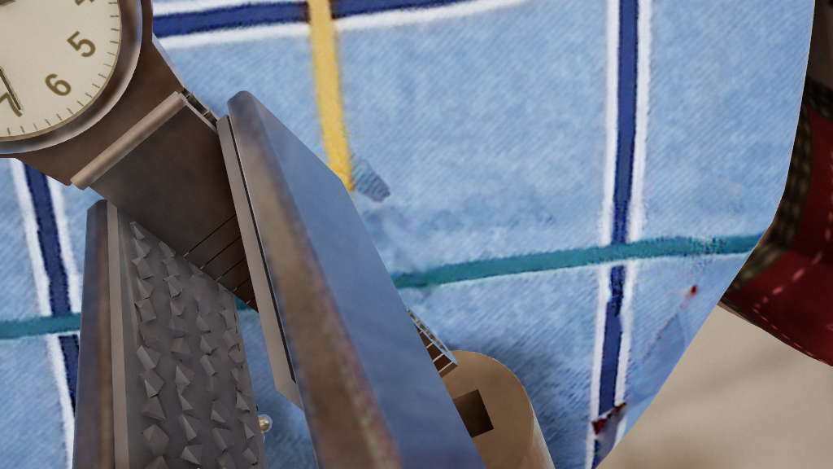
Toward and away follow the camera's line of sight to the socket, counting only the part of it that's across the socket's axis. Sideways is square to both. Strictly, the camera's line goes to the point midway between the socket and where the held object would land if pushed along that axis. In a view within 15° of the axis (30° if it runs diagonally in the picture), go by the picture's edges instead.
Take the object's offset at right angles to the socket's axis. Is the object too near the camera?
Yes
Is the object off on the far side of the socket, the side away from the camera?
No
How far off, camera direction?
2.2 mm too close to the camera.
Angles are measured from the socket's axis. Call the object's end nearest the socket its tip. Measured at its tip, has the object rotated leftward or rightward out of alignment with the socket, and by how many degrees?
Rightward, 13°
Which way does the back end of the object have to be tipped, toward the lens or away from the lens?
Toward the lens
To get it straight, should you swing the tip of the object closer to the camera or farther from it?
farther
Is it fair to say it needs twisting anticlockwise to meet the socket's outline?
No
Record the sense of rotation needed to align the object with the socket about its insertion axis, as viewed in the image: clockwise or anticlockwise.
clockwise
